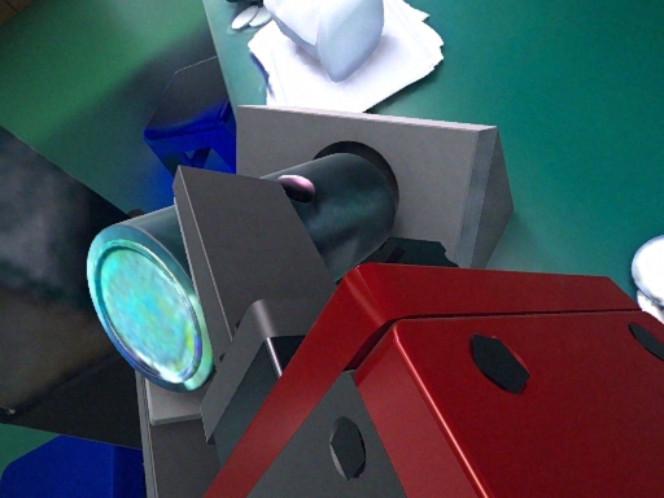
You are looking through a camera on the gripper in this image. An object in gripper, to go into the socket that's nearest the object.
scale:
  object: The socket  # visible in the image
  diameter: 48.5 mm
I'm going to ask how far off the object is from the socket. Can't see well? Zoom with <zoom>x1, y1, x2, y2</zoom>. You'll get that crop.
<zoom>50, 0, 460, 410</zoom>
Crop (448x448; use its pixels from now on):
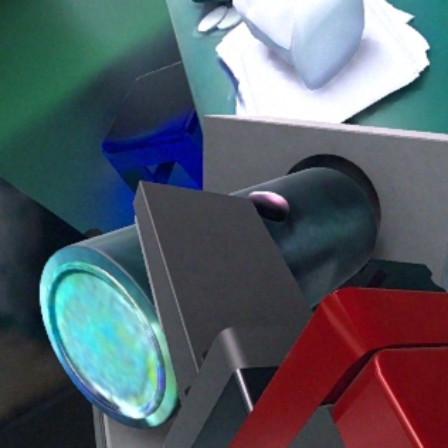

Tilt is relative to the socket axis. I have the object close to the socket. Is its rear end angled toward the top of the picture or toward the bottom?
Bottom

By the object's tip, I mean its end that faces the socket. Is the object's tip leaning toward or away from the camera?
It's leaning toward the camera.

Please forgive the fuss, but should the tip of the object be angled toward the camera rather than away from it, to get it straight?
No

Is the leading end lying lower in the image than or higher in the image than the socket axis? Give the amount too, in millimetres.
Lower, 4.2 mm

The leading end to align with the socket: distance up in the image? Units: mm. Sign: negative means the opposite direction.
4.2
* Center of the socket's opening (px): (325, 213)
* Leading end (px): (325, 224)
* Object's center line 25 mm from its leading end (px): (293, 241)
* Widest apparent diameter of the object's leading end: 114 px
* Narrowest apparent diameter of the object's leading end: 96 px
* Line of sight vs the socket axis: 27 degrees
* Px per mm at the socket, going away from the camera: 2.1
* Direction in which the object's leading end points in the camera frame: [0.50, -0.33, 0.80]
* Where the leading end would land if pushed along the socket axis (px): (329, 222)
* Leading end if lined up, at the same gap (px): (322, 214)
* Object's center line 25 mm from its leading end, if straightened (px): (296, 236)
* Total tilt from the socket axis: 5 degrees
